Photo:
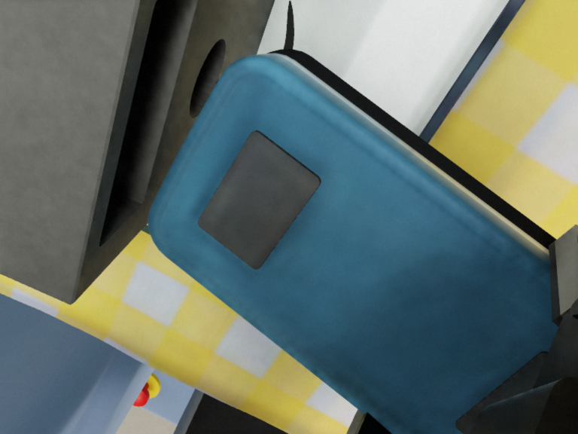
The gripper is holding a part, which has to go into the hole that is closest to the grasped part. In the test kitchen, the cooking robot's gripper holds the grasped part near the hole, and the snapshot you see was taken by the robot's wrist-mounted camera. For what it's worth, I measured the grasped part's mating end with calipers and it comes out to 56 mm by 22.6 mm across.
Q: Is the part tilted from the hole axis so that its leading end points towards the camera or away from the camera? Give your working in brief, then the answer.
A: If it were straight, the part would be seen about 78° from end-on
It's seen about 74° from end-on
Its back end leans 78 - 74 = 4° towards the camera, so its leading end points away from the camera
Final answer: Away

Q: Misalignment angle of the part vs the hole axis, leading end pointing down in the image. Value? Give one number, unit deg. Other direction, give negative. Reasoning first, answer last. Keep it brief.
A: Leading end at (203, 133)
50 mm back along its center line: (371, 263)
If it were straight, that would be at (396, 218)
The difference has a component of 50.6 px down in the image
At about 4.27 px/mm, that's 50.6 / 4.27 = 11.9 mm
Its back end leans asin(11.9 / 50) = 14° that way, so its leading end points up in the image
Final answer: -14

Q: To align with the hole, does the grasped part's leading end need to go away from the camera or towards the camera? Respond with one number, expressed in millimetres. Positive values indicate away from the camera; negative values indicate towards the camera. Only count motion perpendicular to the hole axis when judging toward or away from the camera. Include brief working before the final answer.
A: Leading end at (203, 133), hole at (148, 122)
Gap along the axis ≈ 9.5 mm
Pushed straight in, it lands at (167, 117)
Its miss has a component of 15.8 px away from the camera
Scale that way ≈ 1.28 px/mm
Offset = 15.8 / 1.28 = 12.3 mm
Final answer: -12.3

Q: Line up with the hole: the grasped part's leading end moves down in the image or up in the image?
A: Down

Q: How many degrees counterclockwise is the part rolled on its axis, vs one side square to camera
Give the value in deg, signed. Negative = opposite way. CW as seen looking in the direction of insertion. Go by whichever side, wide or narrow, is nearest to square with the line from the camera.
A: 28
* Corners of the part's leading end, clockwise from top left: (226, 57), (268, 48), (187, 189), (140, 217)
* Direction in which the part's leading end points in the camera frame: [-0.79, -0.61, 0.07]
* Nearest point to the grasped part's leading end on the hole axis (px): (188, 139)
